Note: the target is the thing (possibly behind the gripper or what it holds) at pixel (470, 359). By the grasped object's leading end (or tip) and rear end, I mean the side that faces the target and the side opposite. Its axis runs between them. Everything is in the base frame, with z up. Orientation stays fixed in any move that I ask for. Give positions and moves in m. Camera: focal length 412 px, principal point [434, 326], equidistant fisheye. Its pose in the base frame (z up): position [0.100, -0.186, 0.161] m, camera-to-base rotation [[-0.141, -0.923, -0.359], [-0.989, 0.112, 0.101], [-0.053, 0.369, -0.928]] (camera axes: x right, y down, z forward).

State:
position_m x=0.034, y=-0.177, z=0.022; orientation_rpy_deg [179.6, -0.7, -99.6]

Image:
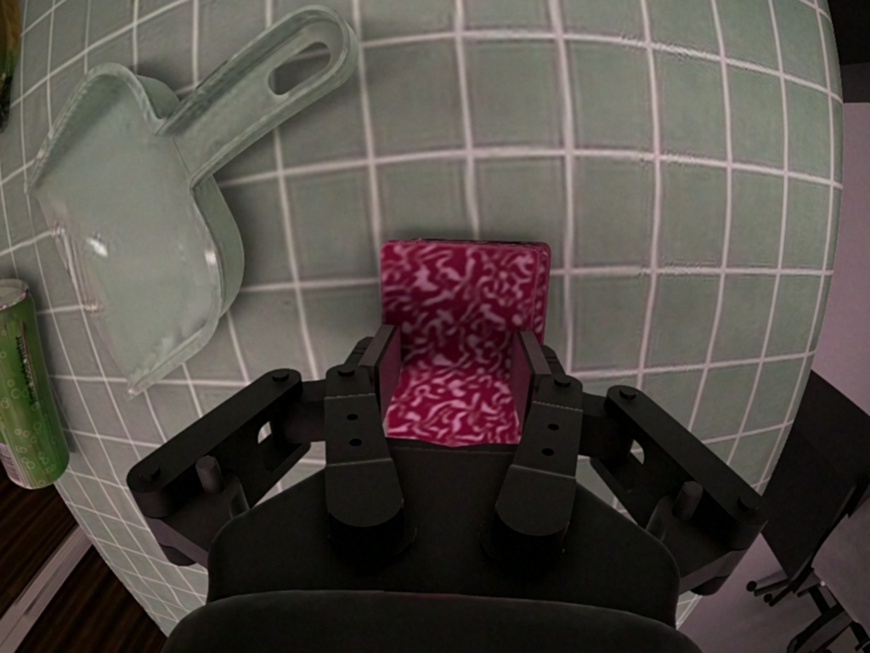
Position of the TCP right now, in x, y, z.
x=0.034, y=-0.177, z=0.022
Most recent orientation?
[179.6, -0.7, -99.6]
